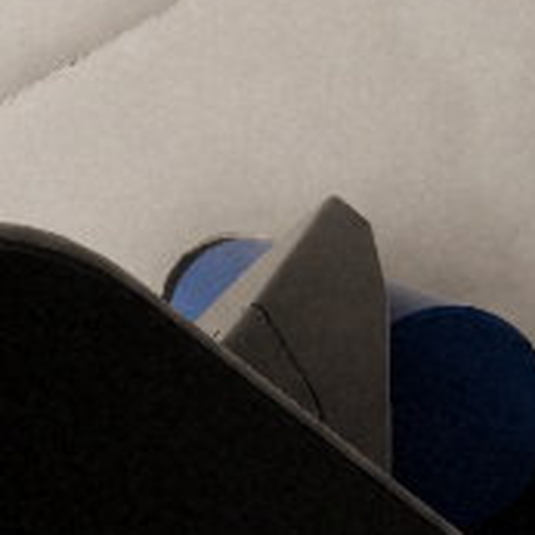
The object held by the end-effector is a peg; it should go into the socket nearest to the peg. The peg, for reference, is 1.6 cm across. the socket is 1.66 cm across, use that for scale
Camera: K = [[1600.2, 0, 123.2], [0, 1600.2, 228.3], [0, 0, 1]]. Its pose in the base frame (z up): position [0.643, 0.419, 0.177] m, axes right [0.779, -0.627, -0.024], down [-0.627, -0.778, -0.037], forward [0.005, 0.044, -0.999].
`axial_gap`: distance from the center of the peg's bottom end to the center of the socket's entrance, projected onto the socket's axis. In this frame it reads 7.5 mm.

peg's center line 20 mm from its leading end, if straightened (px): (258,322)

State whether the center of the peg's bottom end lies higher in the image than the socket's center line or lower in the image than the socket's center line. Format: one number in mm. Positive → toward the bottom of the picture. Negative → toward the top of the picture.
0.3
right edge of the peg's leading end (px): (323,315)

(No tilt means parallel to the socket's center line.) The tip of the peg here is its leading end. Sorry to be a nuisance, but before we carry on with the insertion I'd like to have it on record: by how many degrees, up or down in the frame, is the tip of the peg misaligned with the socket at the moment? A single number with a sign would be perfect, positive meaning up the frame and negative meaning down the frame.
+7.2°

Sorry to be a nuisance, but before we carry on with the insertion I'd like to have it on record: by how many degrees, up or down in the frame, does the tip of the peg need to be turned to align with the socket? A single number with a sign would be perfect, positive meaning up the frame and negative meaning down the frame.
-7.2°

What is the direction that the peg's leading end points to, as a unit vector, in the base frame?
[-0.10, 0.24, -0.97]

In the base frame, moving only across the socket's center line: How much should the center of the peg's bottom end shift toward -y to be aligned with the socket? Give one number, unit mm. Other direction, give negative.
-0.3
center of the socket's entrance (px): (241,314)
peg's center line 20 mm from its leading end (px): (311,351)
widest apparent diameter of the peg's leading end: 163 px
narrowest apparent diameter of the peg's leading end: 154 px
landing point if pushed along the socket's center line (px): (242,317)
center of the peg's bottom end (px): (246,318)

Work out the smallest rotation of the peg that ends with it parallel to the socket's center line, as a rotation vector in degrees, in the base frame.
[-14, -6, 0]
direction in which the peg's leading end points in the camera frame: [-0.21, -0.09, 0.97]
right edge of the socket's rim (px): (323,314)
